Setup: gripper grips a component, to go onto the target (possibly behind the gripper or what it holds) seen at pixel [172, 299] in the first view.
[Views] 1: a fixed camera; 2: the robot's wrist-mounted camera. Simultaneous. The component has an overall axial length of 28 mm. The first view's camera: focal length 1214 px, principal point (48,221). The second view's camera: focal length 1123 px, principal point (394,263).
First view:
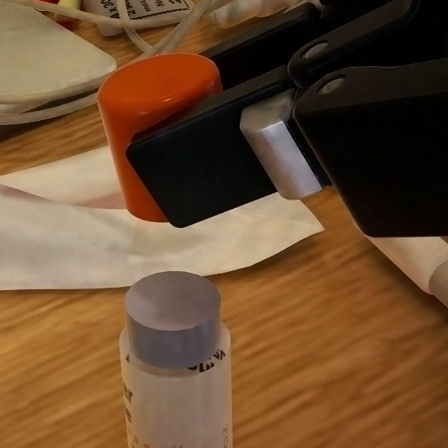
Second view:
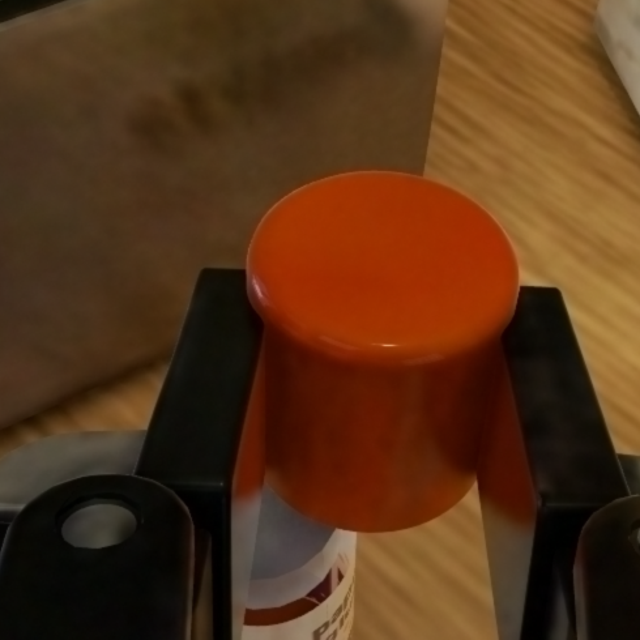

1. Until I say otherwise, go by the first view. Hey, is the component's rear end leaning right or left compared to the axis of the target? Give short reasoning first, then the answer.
Leading end at (183,191)
20 mm back along its center line: (164,110)
If it were straight, that would be at (180,111)
The difference has a component of 16.2 px left
At about 4.75 px/mm, that's 16.2 / 4.75 = 3.4 mm
Its rear end leans asin(3.4 / 20) = 10° that way, so its leading end points right
So: left
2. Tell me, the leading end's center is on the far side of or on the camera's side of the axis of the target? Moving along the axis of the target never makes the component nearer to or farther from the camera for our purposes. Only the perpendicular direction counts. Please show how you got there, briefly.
The first view: leading end at (183,191), target at (172,299)
The second view: leading end at (368,431), target at (258,497)
Let g be the gap along the axis, d the offset away from the first view's camera, and s the offset to the right in the first view
s ≈ 3.6 mm
In the first view it looks 23.8 mm out along the axis: 0.79 g + 0.62 d - 0.01 s = 23.8
In the second view it looks 13.0 mm across the axis (right is positive): 1.0 d + 0.05 s = 13.0
Solving: g = 20.1 mm, d = 12.8 mm
So: far side
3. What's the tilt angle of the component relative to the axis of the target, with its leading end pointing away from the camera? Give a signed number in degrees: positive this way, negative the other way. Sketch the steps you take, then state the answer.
Leading end at (183,191)
20 mm back along its center line: (164,110)
If it were straight, that would be at (180,111)
The difference has a component of 3.2 px away from the camera
At about 2.32 px/mm, that's 3.2 / 2.32 = 1.4 mm
Its rear end leans asin(1.4 / 20) = 4° that way, so its leading end points towards the camera
So: -4
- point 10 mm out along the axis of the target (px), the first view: (170,263)
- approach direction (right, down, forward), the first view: [0.10, 0.82, 0.56]
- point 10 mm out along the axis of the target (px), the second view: (254,463)
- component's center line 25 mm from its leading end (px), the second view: (384,273)
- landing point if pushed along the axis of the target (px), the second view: (363,503)
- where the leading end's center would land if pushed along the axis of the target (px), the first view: (186,264)
